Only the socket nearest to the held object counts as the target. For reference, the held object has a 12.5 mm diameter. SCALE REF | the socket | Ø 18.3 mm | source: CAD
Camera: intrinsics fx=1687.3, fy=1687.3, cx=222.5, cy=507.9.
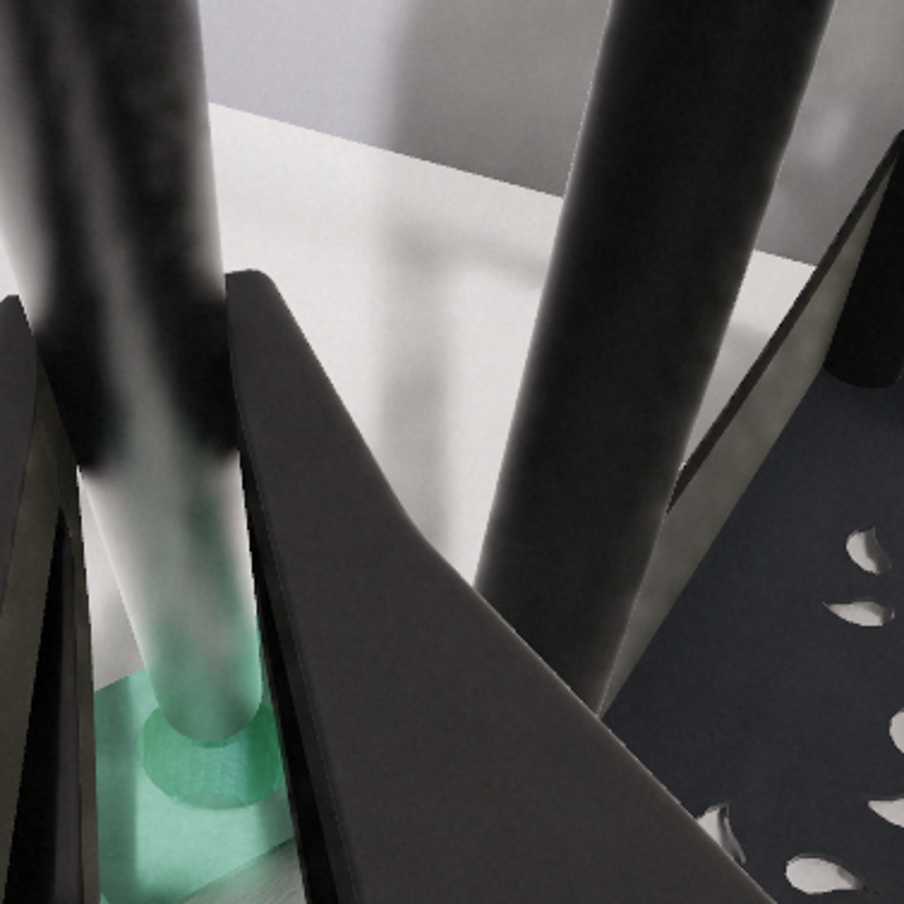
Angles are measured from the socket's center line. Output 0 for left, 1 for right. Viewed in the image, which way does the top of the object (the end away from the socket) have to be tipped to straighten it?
1

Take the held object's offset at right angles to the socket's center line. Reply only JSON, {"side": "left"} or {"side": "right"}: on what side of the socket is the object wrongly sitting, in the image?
{"side": "left"}

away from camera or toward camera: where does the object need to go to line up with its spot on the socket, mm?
toward camera, 5.6 mm

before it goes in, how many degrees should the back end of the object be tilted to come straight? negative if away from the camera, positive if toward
-27°

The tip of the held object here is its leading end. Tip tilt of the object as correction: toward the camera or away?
As correction, the tip should be tilted 27° toward the camera.

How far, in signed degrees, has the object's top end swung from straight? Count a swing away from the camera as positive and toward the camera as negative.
-27°
